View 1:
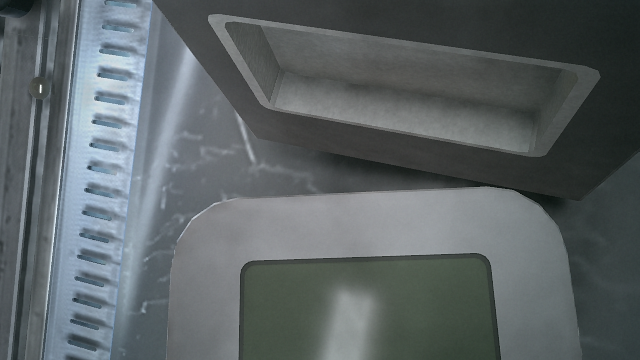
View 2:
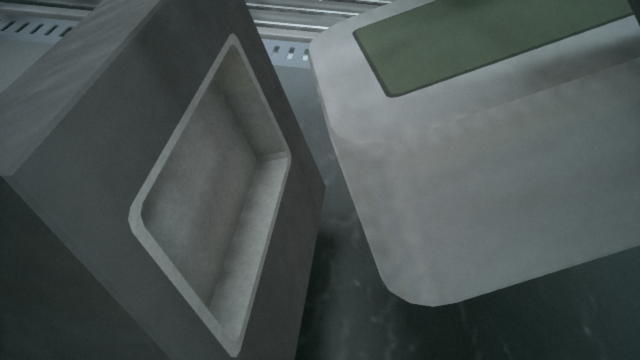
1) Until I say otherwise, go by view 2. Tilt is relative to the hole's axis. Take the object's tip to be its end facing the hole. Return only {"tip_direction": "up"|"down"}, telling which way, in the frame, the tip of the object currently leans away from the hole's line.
{"tip_direction": "down"}
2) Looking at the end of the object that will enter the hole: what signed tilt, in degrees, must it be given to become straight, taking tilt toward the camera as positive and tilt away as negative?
-14°
